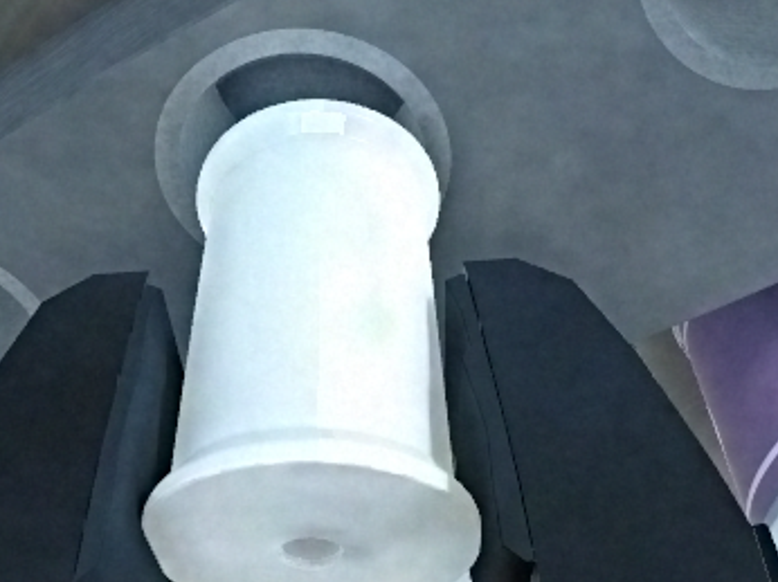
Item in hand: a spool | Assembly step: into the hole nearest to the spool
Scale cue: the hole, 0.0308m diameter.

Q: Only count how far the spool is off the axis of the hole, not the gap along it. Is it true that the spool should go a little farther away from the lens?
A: No

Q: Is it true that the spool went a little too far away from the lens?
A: Yes

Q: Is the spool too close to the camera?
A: No.

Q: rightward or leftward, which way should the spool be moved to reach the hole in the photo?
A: leftward

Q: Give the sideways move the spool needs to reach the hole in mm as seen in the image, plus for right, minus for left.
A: -2.4 mm

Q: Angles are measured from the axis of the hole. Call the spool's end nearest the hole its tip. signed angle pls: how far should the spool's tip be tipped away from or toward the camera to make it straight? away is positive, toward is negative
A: +5°

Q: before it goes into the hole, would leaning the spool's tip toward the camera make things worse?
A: yes

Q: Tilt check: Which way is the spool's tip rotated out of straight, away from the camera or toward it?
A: The tip is rotated 5° toward the camera.

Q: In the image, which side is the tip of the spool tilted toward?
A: Left

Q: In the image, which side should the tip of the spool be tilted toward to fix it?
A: Right

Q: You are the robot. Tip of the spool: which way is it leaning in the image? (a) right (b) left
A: b
